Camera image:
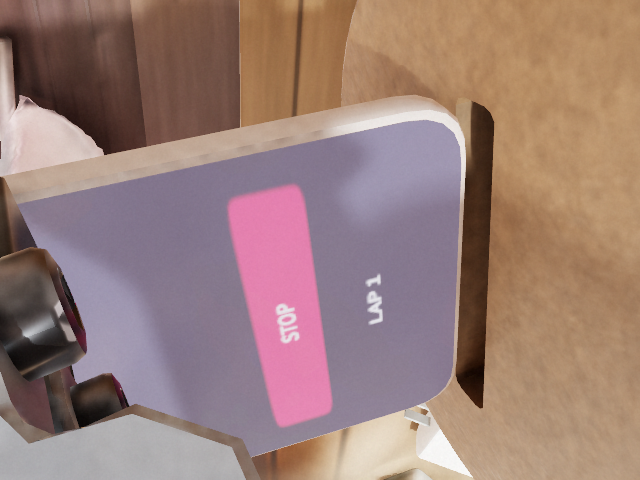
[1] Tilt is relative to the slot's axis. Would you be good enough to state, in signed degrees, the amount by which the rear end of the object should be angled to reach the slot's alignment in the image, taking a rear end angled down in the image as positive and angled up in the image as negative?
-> +5°
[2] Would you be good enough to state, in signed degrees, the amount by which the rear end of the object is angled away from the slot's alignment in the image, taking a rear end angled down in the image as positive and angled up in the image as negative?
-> -5°
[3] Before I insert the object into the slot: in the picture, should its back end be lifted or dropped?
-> Dropped
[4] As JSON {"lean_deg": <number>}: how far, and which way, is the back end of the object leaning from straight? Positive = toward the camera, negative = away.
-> {"lean_deg": -3}
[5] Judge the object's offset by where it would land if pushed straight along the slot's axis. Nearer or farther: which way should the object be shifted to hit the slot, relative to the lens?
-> Farther
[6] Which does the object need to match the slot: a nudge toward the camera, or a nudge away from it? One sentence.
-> It needs a nudge away from the camera.
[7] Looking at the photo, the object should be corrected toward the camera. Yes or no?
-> No
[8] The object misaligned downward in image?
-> No
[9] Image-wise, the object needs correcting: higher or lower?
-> Lower
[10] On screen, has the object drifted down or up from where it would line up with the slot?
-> Up
